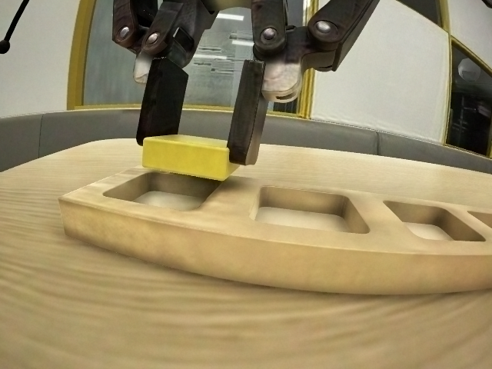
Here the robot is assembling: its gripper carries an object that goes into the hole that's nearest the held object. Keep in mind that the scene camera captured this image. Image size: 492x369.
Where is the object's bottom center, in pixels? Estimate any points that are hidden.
[194, 167]
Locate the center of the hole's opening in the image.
[166, 186]
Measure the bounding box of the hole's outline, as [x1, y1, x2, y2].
[97, 171, 224, 212]
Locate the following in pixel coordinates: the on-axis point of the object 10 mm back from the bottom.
[197, 142]
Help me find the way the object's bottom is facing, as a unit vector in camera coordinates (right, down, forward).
[-0.14, 0.96, 0.25]
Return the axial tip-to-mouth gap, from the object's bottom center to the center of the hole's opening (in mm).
5
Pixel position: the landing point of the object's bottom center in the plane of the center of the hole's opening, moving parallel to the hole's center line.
[194, 180]
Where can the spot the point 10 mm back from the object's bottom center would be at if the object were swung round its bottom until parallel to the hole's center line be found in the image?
[195, 142]
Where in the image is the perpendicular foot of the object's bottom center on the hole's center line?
[165, 172]
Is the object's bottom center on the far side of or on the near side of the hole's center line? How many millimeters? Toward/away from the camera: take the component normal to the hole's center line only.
8 mm to the far side
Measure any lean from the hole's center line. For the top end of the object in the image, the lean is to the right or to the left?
right
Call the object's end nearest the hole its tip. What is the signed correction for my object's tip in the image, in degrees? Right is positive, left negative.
3.6°
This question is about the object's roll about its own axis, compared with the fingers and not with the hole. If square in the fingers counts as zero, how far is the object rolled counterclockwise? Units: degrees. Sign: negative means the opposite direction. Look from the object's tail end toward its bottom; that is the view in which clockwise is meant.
5.8
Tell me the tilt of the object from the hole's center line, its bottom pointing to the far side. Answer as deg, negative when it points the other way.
-0.9
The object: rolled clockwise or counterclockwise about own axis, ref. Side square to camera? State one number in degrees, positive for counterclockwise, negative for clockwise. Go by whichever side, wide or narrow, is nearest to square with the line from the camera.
-19.6
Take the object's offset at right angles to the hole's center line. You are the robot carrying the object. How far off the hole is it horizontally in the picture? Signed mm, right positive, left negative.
+11 mm
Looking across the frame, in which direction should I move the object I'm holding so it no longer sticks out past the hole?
To the left.
